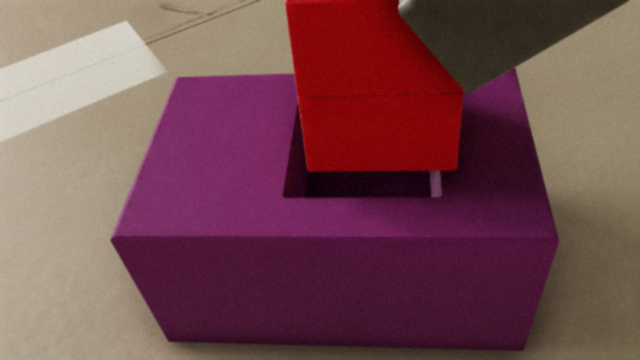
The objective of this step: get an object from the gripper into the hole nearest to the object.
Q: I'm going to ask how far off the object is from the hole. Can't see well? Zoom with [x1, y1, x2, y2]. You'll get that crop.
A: [230, 0, 540, 310]
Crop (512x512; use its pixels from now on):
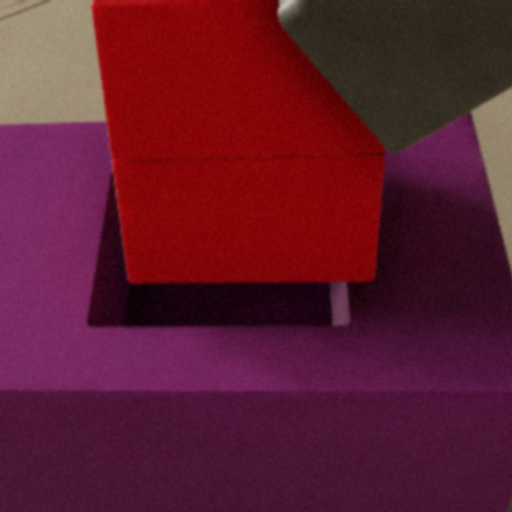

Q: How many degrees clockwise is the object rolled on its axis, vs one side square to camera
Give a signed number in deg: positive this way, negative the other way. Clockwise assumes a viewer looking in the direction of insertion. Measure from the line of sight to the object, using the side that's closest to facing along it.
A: +1.6

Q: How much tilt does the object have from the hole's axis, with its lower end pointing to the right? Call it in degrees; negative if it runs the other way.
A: -0.1

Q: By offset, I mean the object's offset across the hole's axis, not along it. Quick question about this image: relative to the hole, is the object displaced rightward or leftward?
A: It's displaced rightward.

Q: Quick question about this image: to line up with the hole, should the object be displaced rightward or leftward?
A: It should be displaced leftward.

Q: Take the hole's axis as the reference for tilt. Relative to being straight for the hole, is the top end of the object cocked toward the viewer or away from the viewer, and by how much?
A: Away from the viewer, 5.1°

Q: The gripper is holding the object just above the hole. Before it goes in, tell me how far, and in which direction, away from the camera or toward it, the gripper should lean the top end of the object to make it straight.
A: 5.1 degrees, toward the camera
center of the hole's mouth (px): (219, 236)
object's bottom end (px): (251, 209)
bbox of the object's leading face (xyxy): [127, 145, 375, 284]
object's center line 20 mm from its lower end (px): (247, 83)
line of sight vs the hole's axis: 47.2 deg
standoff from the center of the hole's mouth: 4.8 mm
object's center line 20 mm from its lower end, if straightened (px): (248, 90)
